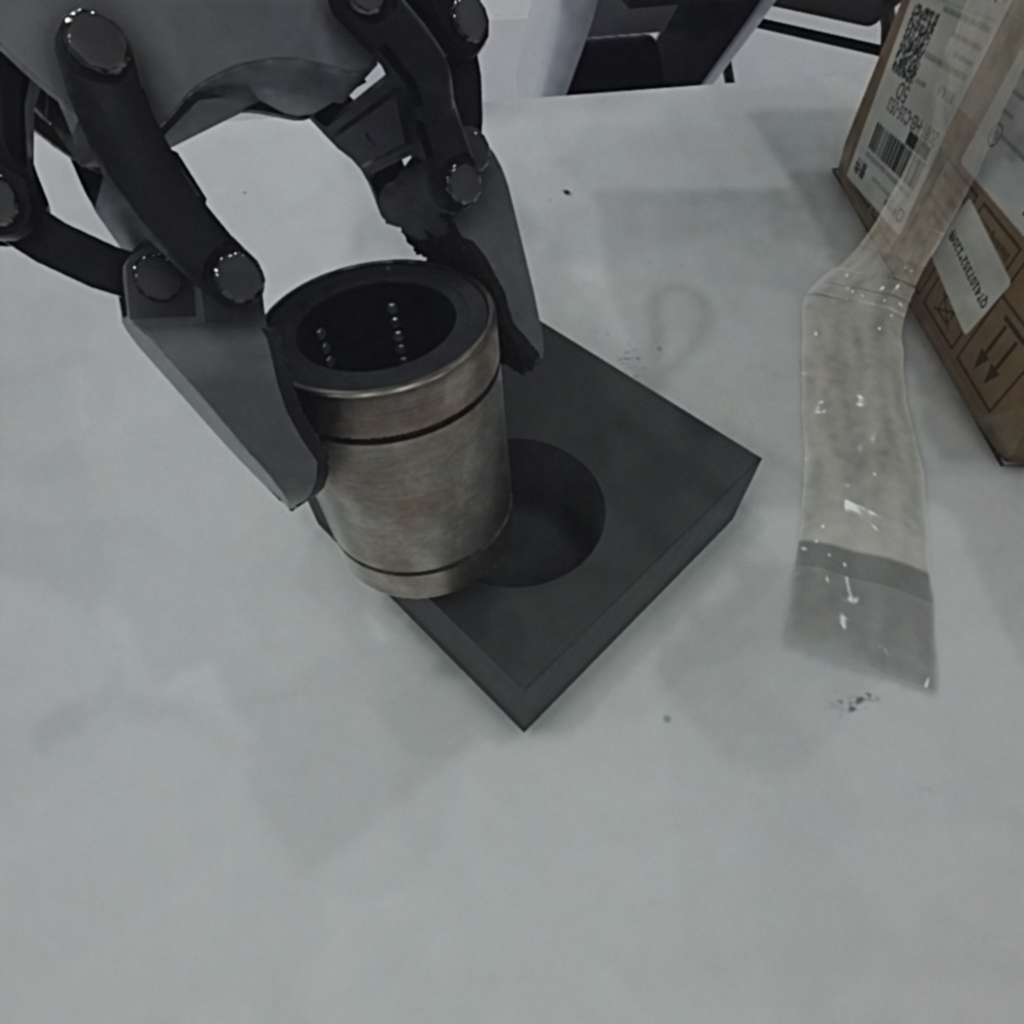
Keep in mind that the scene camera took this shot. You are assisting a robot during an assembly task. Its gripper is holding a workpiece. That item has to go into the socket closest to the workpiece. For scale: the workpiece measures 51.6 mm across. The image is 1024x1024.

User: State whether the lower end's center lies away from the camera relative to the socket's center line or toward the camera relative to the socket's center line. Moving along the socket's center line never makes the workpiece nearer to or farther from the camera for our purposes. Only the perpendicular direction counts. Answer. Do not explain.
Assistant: toward
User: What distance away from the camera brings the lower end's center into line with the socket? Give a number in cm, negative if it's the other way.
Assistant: 0.6
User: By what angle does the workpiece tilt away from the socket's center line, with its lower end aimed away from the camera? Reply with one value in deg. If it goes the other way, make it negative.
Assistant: -5.4
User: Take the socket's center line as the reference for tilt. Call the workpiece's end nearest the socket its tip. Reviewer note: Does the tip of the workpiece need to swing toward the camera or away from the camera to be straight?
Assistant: The tip needs to swing 5.4° away from the camera.
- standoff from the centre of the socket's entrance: 0.4 cm
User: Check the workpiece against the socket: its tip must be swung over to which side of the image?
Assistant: Left
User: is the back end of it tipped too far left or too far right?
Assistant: left
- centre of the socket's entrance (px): (513, 506)
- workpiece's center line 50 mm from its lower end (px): (393, 392)
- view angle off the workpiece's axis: 40.8°
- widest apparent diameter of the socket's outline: 183 px
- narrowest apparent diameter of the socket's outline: 148 px
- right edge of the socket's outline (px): (603, 497)
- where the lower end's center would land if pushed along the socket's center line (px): (428, 532)
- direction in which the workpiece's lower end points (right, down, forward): [0.06, 0.65, 0.76]
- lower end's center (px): (427, 525)
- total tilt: 5.9°
